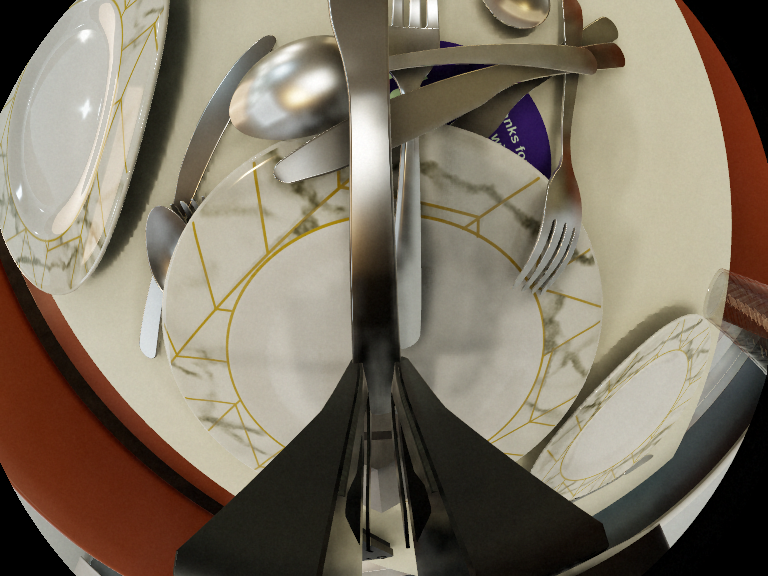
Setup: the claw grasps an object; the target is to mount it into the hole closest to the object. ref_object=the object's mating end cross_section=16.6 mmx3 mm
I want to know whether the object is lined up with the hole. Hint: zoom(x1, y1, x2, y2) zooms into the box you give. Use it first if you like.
zoom(250, 260, 440, 450)
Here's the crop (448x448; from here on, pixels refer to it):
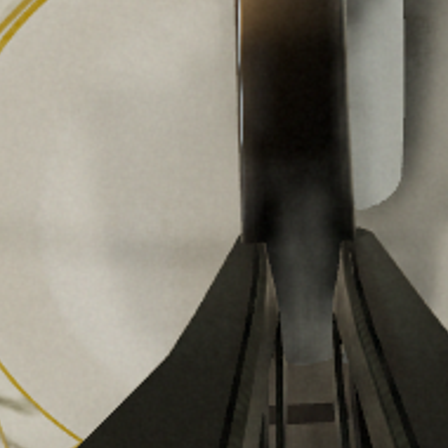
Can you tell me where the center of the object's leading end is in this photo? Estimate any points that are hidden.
(304, 357)
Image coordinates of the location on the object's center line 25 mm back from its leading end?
(298, 240)
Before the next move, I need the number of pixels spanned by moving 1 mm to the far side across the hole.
4.2
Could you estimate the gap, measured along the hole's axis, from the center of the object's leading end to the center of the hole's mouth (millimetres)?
16 mm
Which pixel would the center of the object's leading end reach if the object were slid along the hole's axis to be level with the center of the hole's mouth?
(308, 417)
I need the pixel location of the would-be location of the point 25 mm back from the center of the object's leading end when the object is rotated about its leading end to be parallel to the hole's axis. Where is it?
(297, 235)
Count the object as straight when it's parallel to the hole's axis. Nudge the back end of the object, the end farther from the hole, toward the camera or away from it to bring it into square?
Away from it
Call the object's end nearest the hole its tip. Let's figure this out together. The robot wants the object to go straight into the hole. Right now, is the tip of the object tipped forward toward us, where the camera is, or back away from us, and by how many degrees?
Back away from us, 2.6 degrees.
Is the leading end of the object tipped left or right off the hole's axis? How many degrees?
Left, 0.2 deg
